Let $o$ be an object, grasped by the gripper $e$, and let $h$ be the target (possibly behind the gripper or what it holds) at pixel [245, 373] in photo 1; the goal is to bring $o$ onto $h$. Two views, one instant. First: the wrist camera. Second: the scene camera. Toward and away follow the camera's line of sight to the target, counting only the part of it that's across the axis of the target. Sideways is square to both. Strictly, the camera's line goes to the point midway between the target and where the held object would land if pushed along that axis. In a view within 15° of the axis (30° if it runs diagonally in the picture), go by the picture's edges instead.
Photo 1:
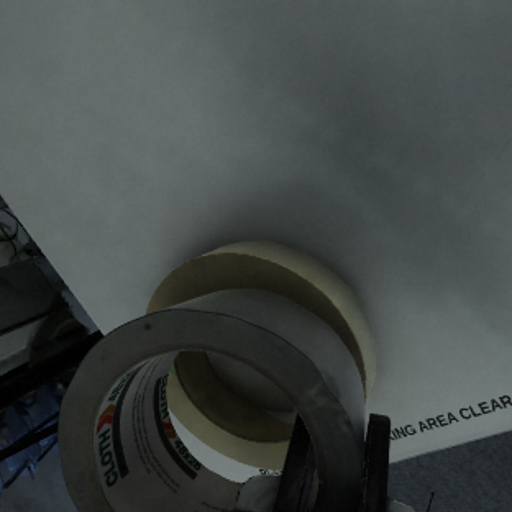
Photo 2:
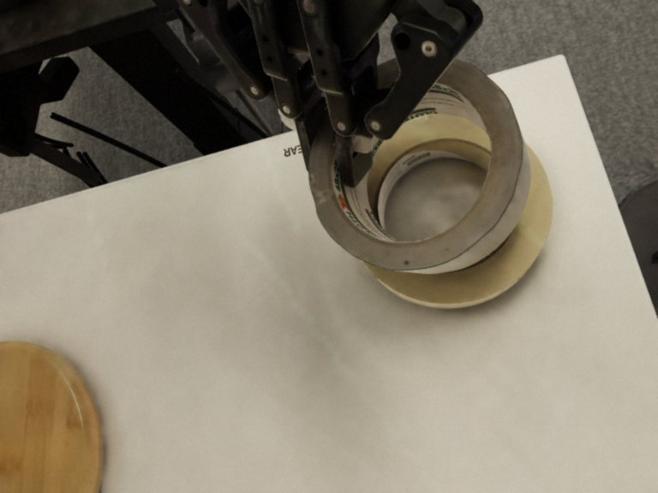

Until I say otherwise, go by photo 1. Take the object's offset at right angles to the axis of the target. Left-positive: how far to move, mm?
9.7 mm
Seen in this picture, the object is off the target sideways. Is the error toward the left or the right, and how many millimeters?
Toward the right, 9.7 mm
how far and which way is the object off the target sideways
9.7 mm right
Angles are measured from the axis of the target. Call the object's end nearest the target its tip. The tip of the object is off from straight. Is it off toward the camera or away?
away
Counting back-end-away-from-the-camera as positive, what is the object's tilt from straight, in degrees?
-15 degrees
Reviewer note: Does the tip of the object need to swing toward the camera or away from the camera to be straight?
The tip needs to swing 15° toward the camera.
